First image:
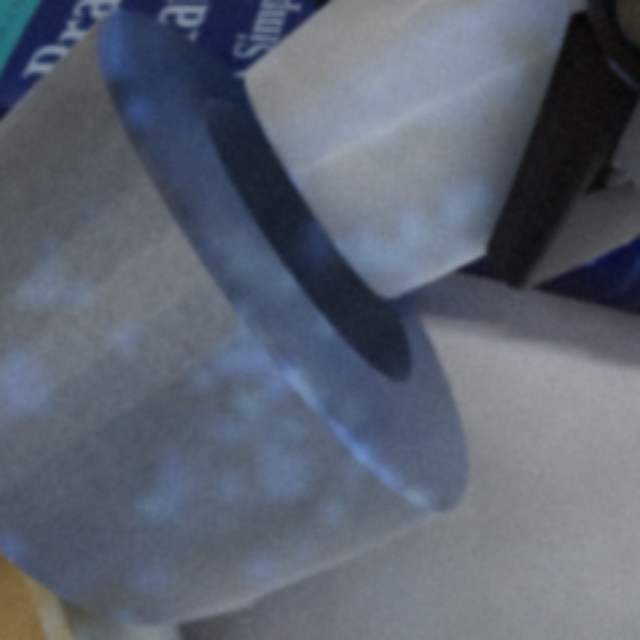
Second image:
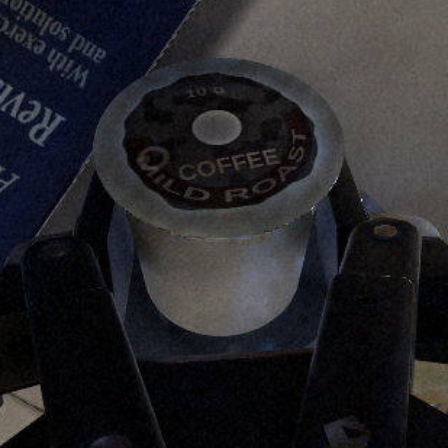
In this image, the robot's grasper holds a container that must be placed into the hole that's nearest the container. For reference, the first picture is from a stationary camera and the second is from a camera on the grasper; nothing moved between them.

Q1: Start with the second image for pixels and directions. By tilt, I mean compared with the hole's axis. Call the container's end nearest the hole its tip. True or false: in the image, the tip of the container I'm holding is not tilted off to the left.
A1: False

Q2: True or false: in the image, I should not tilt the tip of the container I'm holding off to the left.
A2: True

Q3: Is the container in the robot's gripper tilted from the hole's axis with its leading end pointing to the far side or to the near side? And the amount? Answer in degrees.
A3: Near side, 2°
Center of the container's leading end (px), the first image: (321, 183)
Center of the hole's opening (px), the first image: (319, 233)
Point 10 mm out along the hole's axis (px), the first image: (377, 190)
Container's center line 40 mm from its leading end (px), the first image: (557, 31)
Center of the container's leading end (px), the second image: (222, 271)
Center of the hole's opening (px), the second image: (247, 277)
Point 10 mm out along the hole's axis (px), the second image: (245, 254)
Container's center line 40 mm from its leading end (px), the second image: (219, 157)
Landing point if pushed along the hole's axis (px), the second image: (223, 280)
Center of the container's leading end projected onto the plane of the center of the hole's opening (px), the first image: (299, 199)

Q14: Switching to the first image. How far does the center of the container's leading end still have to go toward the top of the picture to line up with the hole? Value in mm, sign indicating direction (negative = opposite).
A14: -5.4

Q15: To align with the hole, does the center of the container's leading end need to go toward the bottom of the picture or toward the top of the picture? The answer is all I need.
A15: Down
